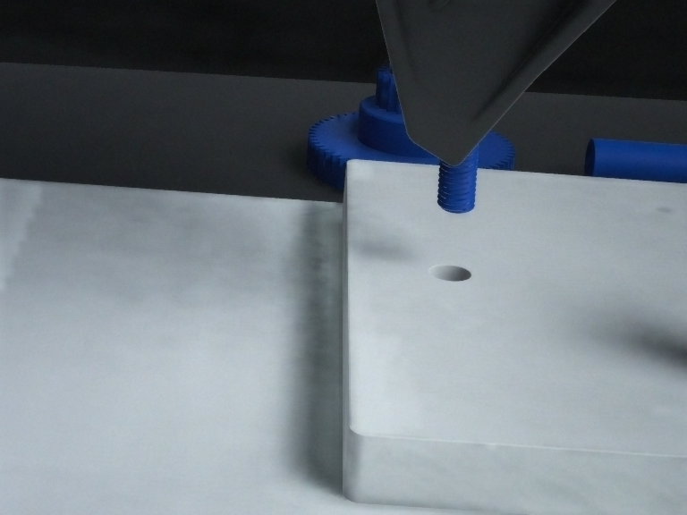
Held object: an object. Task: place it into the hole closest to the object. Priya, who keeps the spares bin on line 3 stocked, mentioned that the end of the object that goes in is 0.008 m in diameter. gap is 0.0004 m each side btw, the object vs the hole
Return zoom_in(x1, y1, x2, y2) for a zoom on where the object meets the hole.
zoom_in(360, 130, 530, 300)
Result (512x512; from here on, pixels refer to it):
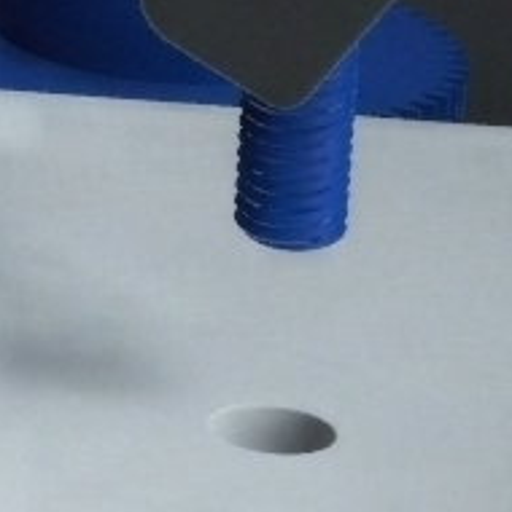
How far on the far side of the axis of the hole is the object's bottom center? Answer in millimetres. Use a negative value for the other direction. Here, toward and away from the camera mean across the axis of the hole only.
-0.1
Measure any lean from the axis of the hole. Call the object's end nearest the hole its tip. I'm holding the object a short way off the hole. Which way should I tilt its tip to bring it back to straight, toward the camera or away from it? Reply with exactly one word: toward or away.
toward
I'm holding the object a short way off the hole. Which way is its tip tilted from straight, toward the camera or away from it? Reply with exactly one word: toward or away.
away
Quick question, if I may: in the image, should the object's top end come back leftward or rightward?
It should come back 2.5° rightward.
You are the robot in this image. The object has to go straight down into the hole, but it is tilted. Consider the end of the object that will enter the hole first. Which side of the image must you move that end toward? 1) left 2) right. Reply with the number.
1
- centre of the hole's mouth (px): (273, 428)
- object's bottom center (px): (290, 224)
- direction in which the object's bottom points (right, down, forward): [-0.01, 0.85, 0.53]
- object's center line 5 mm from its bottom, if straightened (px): (297, 159)
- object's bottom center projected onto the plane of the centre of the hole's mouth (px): (266, 427)
